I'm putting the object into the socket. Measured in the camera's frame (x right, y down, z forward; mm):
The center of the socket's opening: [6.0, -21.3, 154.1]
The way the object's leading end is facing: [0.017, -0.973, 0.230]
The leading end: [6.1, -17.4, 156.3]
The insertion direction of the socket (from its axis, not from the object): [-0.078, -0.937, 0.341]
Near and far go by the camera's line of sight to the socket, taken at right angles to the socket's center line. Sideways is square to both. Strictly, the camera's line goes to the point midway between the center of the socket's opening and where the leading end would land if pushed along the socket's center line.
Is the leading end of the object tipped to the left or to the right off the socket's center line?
right

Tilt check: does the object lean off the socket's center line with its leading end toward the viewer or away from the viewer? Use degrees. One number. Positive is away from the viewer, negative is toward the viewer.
-6

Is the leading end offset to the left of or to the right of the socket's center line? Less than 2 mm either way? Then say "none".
none

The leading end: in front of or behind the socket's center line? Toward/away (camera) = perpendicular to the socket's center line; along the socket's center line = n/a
behind
